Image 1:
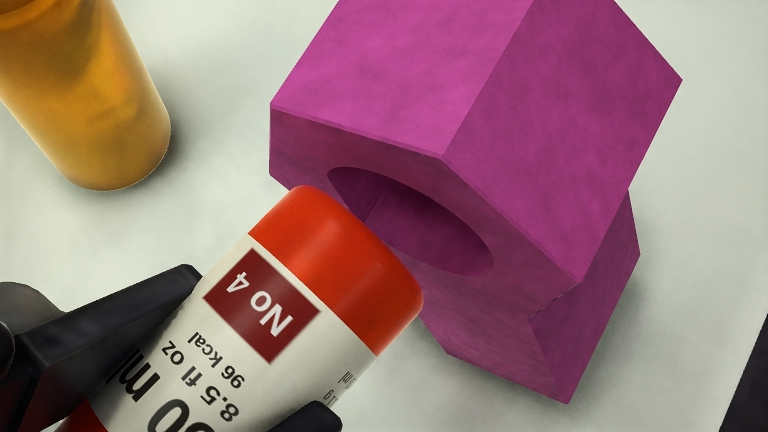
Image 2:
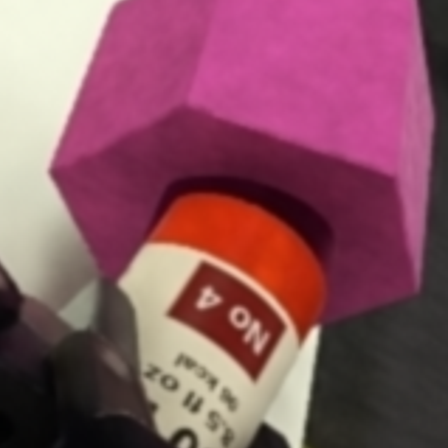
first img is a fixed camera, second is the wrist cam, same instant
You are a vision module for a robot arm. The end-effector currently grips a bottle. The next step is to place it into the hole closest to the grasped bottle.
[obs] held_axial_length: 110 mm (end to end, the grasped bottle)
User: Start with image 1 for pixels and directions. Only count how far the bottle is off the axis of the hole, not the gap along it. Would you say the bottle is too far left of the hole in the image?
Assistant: Yes
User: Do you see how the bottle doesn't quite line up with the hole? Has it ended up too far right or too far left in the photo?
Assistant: It's ended up too far left.
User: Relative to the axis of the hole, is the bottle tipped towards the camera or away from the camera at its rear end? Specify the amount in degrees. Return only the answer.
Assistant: 9° away
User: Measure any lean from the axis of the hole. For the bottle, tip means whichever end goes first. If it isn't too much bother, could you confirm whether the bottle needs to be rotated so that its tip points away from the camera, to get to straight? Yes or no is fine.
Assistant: Yes
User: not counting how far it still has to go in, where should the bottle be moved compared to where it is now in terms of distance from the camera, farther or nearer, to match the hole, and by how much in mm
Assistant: farther, 8.5 mm
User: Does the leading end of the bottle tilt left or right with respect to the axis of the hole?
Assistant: right
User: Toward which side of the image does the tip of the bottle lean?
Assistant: Right
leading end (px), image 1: (367, 238)
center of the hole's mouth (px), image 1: (407, 223)
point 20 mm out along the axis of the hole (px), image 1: (357, 310)
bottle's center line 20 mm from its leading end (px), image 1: (291, 317)
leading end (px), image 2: (244, 252)
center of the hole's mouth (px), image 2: (236, 238)
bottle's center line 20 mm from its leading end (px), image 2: (191, 337)
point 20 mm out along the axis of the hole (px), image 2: (216, 329)
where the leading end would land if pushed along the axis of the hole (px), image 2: (253, 210)
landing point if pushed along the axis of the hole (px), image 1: (391, 197)
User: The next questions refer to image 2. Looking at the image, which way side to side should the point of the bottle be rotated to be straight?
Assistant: Left
